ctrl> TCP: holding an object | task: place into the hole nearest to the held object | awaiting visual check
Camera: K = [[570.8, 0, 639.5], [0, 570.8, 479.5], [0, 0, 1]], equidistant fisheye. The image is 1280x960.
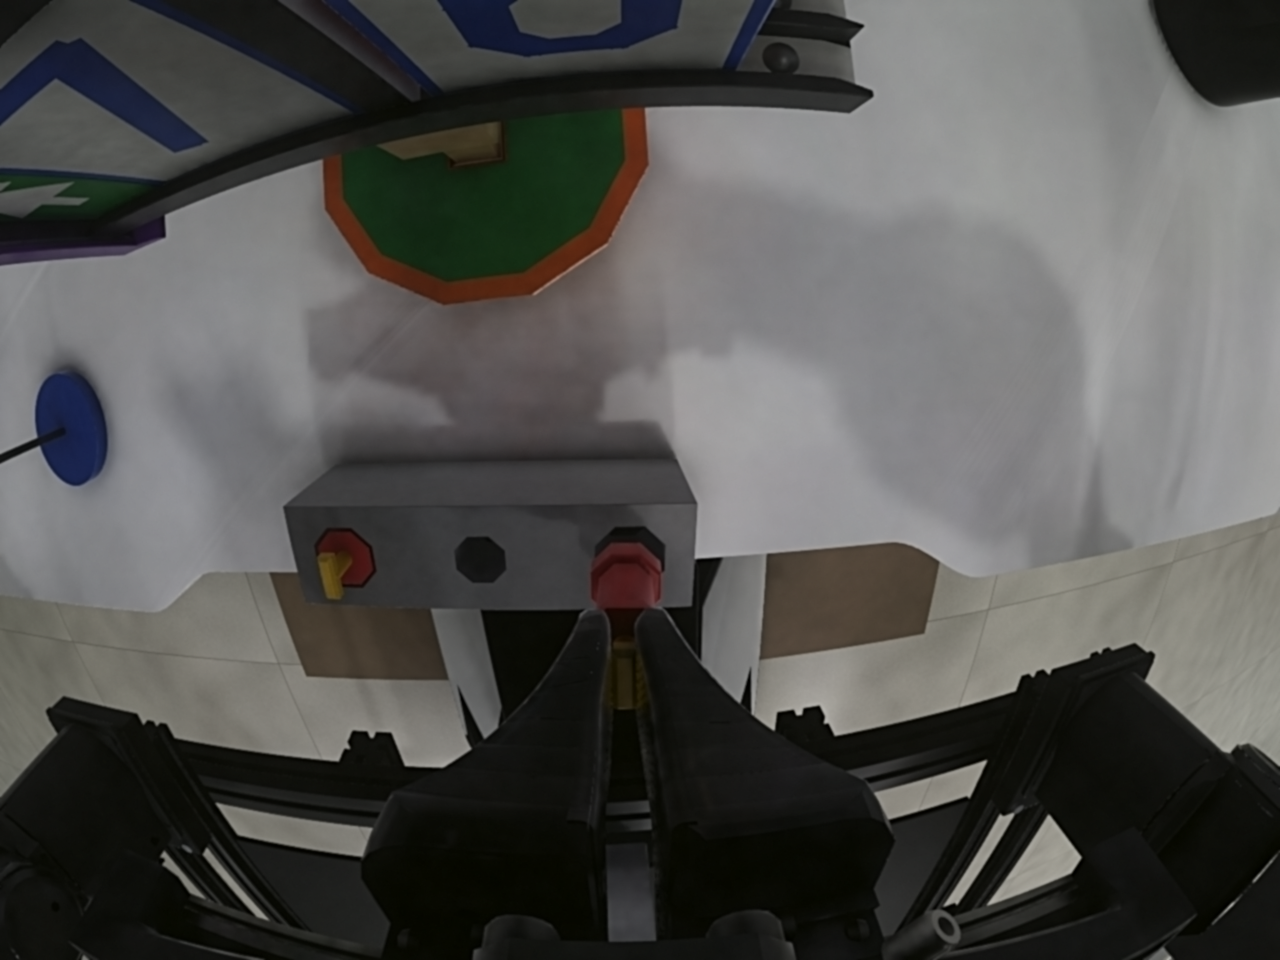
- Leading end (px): [626, 572]
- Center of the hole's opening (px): [630, 558]
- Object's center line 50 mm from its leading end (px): [624, 670]
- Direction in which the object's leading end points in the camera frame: [-0.02, -0.25, 0.97]
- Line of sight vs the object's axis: 24°
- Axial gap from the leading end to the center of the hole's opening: 12.6 mm
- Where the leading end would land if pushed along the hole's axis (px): [623, 553]

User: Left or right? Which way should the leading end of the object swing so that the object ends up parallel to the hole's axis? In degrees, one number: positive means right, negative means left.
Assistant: -3

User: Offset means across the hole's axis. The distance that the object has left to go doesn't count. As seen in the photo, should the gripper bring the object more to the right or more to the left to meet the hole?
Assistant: It should bring it more to the right.

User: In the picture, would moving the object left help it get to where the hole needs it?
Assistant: No

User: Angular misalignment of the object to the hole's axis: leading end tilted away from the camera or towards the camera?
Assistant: Away

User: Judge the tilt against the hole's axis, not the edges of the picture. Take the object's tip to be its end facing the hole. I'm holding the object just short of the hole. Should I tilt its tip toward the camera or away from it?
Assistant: Toward the camera.

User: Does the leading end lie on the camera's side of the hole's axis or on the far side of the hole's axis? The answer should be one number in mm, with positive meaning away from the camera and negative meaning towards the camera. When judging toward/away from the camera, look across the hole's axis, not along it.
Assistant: -2.2

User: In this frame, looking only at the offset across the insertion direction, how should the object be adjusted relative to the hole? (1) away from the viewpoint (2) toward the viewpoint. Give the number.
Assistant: 1
